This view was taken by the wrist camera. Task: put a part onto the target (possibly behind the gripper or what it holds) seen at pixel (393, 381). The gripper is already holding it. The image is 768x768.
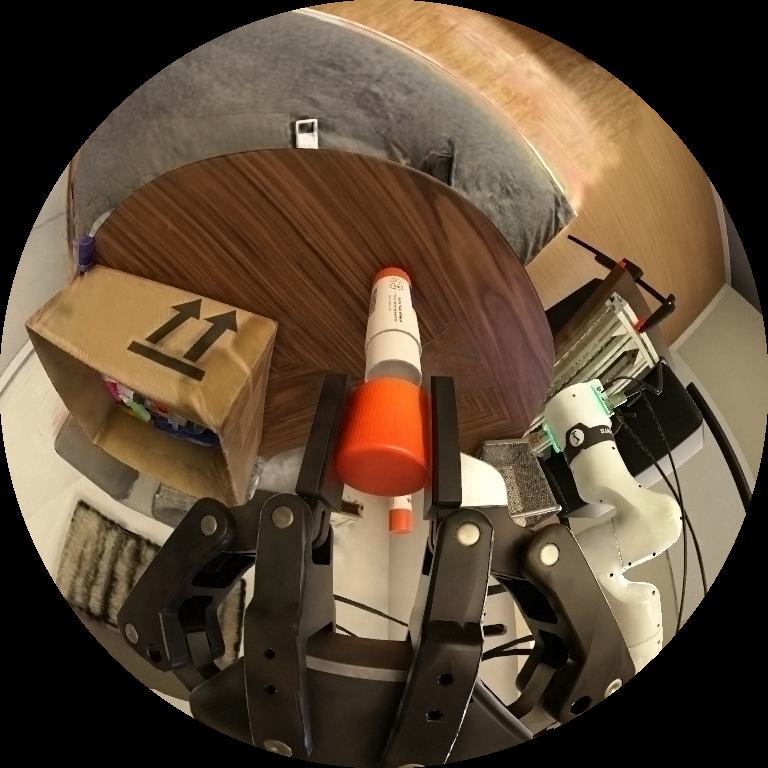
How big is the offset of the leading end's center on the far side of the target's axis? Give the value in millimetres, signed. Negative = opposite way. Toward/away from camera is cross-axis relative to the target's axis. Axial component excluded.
-9.5

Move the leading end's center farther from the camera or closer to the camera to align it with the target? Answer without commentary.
Farther

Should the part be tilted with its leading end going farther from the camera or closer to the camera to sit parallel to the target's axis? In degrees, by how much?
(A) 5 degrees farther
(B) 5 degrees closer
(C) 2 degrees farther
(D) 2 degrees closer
B

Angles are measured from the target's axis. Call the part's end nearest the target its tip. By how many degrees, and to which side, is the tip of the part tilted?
5° to the right
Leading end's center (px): (390, 409)
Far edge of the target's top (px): (393, 400)
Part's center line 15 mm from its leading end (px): (385, 445)
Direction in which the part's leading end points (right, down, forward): [0.11, -0.64, 0.76]
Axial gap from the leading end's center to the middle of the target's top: 22.8 mm
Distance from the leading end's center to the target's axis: 9.5 mm
